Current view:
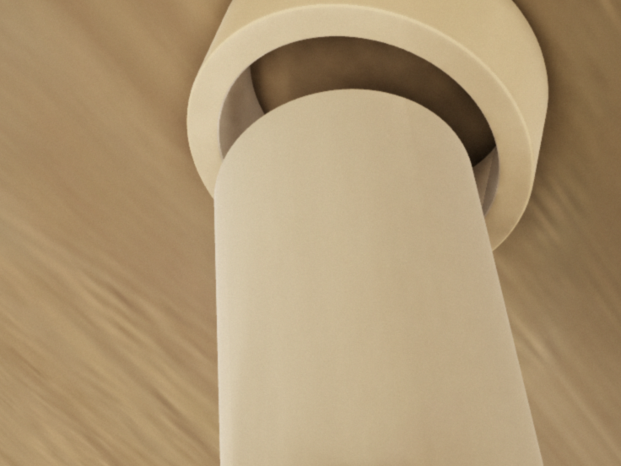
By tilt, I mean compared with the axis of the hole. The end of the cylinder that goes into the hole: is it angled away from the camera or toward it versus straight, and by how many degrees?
Away from the camera, 6°

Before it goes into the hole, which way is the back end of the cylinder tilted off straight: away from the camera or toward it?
The back end is tilted 6° toward the camera.

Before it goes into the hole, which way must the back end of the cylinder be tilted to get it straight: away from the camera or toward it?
The back end must be tilted 6° away from the camera.

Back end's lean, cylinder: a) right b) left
a
